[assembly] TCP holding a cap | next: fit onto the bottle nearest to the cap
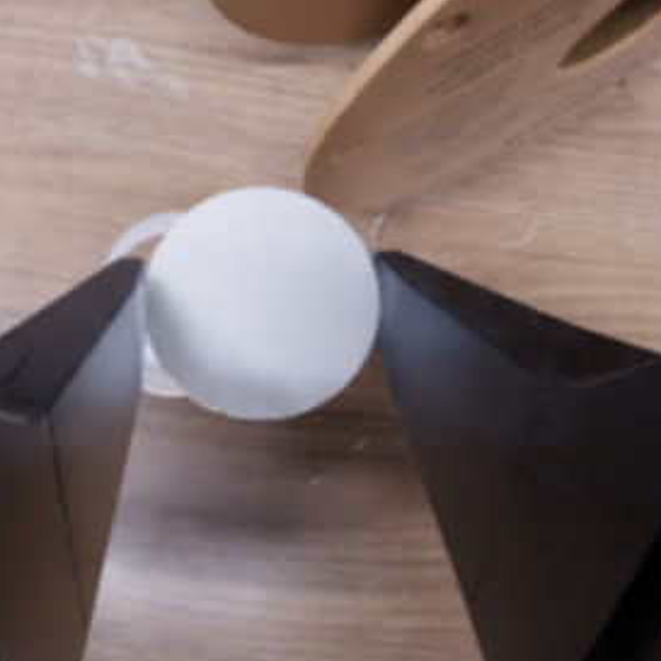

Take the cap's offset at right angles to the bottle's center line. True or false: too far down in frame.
True
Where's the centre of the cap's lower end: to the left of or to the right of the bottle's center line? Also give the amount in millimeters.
13 mm right
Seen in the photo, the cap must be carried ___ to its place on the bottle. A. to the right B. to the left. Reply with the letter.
B
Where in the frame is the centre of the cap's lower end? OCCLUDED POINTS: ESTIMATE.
[252, 313]
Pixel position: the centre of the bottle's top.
[176, 279]
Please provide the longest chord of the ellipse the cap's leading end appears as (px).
208
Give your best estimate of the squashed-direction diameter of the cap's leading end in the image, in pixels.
202
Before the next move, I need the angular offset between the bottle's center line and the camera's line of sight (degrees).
12
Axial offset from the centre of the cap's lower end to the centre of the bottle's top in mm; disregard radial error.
Can't tell exactly when looking along the axis: roughly 13 to 28 mm. A side view would settle it.
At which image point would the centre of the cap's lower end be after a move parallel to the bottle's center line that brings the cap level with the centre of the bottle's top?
[238, 331]
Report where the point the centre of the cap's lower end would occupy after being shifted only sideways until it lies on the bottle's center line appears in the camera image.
[177, 252]
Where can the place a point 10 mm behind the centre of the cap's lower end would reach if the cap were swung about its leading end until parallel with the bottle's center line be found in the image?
[259, 304]
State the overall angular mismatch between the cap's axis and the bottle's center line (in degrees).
3
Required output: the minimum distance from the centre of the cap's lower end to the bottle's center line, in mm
17
